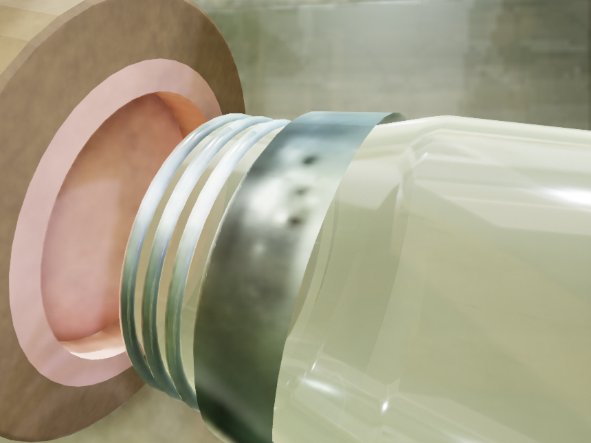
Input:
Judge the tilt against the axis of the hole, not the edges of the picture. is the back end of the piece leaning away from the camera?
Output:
no
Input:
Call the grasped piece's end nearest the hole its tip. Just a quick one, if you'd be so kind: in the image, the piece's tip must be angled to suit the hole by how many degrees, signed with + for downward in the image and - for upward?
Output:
-2.3°
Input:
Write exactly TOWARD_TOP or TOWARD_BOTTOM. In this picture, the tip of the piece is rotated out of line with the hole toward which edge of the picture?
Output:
TOWARD_BOTTOM
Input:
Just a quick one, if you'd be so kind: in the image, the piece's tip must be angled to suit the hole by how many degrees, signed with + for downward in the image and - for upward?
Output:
-2.3°
